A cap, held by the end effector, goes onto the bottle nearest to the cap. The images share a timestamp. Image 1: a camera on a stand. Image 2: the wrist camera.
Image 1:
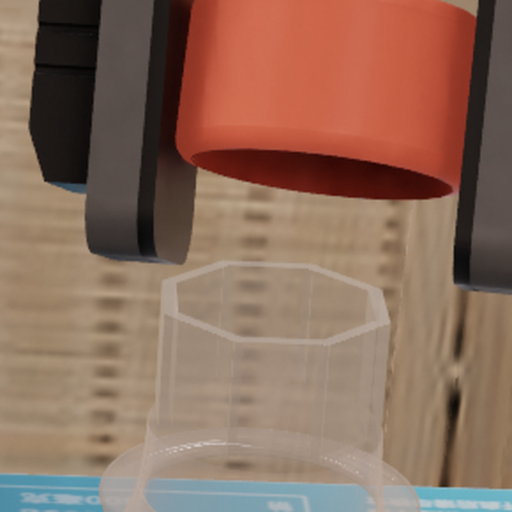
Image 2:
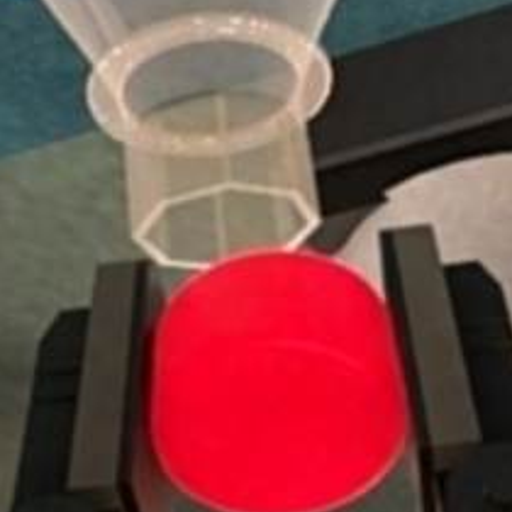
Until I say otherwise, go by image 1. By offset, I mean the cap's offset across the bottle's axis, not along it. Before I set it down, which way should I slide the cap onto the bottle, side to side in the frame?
Left
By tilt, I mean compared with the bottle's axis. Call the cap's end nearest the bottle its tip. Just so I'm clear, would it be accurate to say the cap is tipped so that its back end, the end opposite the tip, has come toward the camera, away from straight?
No
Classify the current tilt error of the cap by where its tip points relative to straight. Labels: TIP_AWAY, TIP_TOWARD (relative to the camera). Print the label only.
TIP_TOWARD
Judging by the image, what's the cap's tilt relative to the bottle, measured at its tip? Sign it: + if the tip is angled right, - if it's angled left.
-3°
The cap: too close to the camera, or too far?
Too close
